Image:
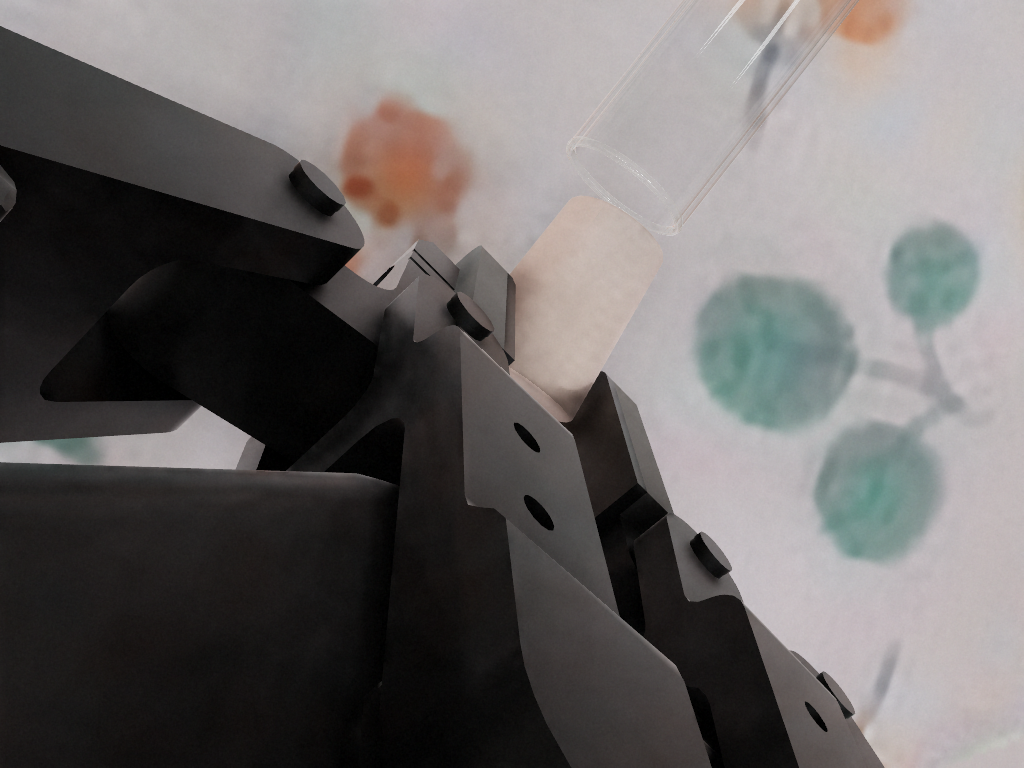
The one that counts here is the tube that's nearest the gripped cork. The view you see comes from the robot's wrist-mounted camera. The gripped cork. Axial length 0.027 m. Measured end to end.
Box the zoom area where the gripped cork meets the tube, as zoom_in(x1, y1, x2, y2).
zoom_in(400, 50, 790, 440)
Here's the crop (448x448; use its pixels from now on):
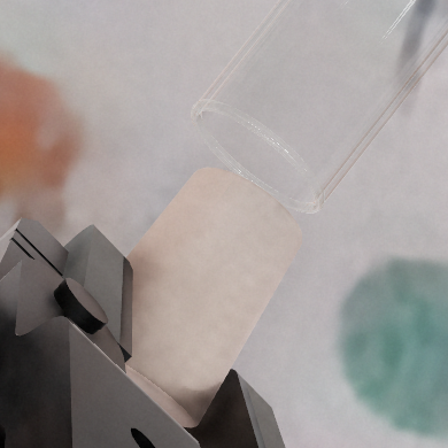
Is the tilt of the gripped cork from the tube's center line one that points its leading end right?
no
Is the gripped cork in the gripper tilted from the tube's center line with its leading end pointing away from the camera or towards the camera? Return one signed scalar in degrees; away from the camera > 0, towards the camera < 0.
6
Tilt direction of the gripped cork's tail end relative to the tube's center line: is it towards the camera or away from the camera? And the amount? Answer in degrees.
6° towards
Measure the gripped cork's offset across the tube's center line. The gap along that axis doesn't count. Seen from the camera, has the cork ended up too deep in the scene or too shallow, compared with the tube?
Too deep
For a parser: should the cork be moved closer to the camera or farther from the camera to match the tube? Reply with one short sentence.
It should be moved closer to the camera.
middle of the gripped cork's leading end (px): (249, 206)
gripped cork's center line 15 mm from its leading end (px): (182, 304)
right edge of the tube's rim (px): (310, 206)
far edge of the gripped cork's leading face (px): (235, 223)
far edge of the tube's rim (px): (242, 177)
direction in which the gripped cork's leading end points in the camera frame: [0.56, -0.81, 0.16]
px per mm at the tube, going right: 8.3
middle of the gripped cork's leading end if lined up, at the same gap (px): (235, 184)
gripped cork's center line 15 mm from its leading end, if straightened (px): (174, 301)
